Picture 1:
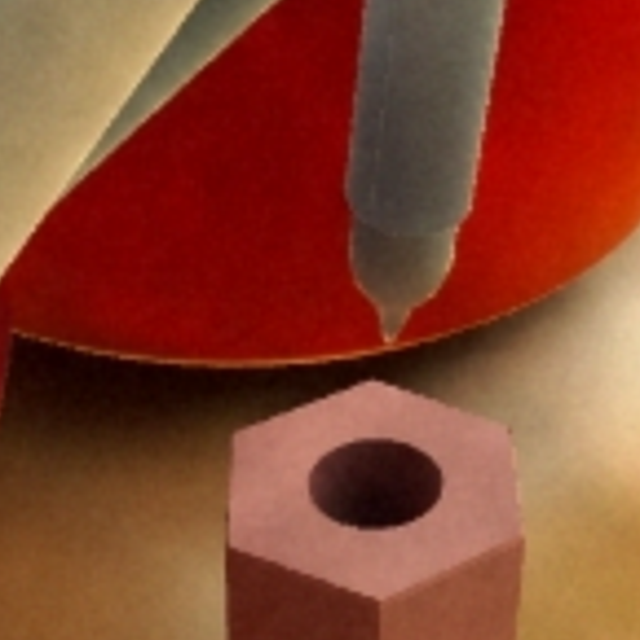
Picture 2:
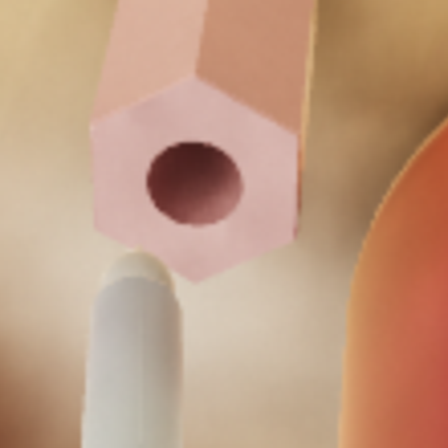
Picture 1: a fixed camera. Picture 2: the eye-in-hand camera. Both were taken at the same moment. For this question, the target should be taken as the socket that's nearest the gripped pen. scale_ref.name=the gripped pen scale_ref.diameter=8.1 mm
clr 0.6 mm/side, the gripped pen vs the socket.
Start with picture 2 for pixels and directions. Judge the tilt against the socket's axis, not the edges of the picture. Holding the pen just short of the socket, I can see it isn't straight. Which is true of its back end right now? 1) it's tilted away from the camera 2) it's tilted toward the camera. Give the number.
2

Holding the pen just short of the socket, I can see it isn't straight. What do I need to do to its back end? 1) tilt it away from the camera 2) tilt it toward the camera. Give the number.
1

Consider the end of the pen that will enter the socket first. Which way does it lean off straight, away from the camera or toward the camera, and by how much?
Away from the camera, 7.5°

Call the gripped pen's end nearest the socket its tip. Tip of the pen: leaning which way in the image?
Left

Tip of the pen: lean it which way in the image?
Right

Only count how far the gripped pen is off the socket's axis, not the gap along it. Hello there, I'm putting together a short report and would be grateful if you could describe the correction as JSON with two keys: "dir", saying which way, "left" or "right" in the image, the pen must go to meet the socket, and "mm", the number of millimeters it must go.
{"dir": "right", "mm": 4.2}

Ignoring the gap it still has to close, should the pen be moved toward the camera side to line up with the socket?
Yes
